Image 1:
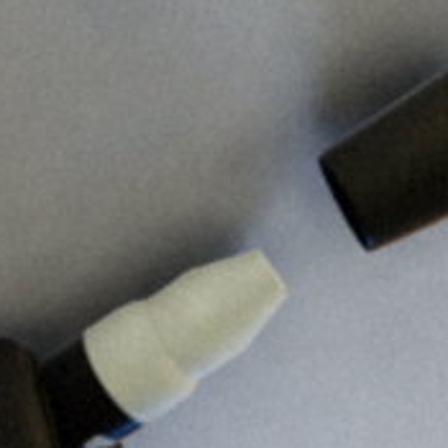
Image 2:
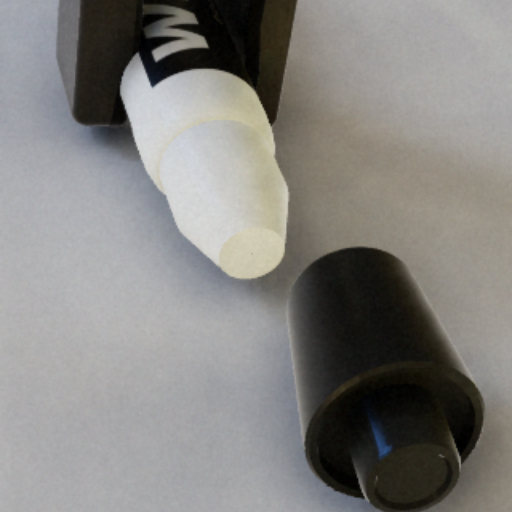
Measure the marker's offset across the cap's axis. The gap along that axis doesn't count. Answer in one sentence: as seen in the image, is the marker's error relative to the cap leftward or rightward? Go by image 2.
Its error is leftward.

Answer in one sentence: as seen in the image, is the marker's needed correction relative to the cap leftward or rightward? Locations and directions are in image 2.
Its needed correction is rightward.

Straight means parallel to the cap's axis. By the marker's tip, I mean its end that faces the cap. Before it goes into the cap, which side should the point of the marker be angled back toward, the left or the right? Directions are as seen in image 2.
It should be angled back toward the left.

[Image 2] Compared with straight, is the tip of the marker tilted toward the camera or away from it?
The tip is tilted 6° away from the camera.

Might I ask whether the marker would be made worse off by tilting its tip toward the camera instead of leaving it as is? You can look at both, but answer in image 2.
No

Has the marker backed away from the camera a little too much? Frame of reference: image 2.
No

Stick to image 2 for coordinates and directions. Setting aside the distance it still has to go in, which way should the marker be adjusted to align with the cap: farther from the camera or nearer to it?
Farther
